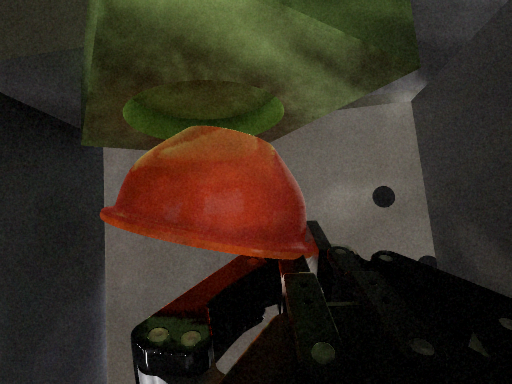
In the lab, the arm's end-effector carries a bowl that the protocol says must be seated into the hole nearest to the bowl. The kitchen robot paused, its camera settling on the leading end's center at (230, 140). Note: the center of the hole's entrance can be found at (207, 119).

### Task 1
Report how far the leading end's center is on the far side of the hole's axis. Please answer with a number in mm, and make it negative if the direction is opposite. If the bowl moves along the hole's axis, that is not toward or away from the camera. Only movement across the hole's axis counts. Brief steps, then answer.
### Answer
Leading end at (230, 140), hole at (207, 119)
Gap along the axis ≈ 9.2 mm
Pushed straight in, it lands at (229, 124)
Its miss has a component of 5.9 px away from the camera
Scale that way ≈ 0.69 px/mm
Offset = 5.9 / 0.69 = 8.6 mm
Final answer: 8.6
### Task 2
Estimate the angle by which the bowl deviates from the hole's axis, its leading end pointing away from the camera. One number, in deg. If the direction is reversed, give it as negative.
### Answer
-5
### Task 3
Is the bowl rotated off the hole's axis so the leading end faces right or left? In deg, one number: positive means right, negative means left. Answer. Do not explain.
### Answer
15
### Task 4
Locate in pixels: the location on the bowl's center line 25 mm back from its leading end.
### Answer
(221, 184)
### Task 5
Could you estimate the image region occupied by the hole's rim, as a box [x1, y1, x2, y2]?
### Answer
[123, 80, 283, 142]
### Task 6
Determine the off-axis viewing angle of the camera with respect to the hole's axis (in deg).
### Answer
68
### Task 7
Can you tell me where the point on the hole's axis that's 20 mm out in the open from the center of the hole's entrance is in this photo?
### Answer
(209, 156)
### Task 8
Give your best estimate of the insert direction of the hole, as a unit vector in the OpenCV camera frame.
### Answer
[-0.08, -0.99, 0.12]
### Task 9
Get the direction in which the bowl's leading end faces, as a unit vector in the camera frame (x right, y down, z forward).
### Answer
[0.19, -0.98, 0.07]
